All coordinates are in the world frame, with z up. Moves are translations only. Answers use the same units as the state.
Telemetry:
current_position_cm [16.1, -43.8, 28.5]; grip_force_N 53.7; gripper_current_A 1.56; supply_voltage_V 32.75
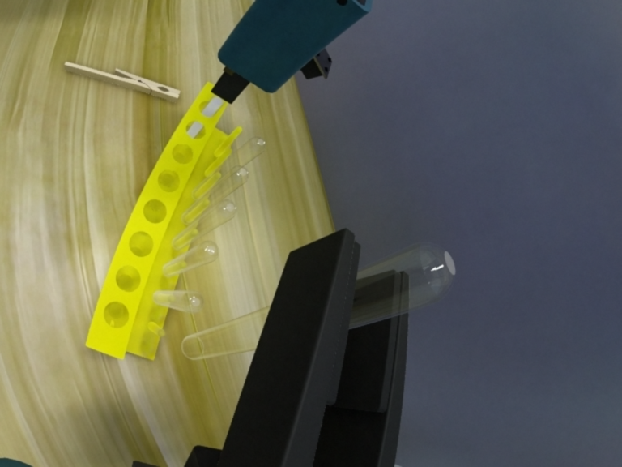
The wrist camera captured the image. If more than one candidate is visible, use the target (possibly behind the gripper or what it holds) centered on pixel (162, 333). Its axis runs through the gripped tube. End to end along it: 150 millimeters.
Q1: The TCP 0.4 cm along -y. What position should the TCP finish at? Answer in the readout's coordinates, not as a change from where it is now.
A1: [16.1, -44.2, 28.5]
